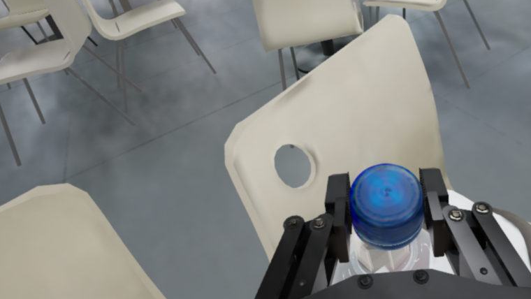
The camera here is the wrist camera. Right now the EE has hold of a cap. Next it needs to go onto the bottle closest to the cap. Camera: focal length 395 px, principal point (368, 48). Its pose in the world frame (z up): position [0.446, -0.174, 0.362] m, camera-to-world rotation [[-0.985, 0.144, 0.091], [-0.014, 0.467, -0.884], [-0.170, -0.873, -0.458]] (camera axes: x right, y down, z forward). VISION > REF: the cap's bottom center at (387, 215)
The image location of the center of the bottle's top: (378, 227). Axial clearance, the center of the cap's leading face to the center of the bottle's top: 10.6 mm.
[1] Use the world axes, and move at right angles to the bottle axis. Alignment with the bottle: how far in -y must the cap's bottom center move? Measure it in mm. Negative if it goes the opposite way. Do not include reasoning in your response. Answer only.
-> 3.2

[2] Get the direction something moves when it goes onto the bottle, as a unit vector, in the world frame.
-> [0.00, 0.00, -1.00]

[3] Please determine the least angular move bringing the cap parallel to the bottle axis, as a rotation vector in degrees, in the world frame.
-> [6, 6, 0]

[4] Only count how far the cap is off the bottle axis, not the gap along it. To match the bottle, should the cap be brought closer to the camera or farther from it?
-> Farther

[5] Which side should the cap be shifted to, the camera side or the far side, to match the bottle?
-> The far side, 4.1 mm.

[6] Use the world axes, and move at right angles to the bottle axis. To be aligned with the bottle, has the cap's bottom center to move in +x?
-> yes

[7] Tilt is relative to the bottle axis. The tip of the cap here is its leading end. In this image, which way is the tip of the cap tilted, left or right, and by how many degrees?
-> Left, 5.3 degrees

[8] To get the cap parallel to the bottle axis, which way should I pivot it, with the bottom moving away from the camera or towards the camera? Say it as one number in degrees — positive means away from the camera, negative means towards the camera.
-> -7.3

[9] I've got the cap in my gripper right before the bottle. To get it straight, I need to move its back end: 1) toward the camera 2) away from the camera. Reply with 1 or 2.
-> 2
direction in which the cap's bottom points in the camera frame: [0.06, 0.83, 0.56]
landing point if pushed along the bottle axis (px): (390, 231)
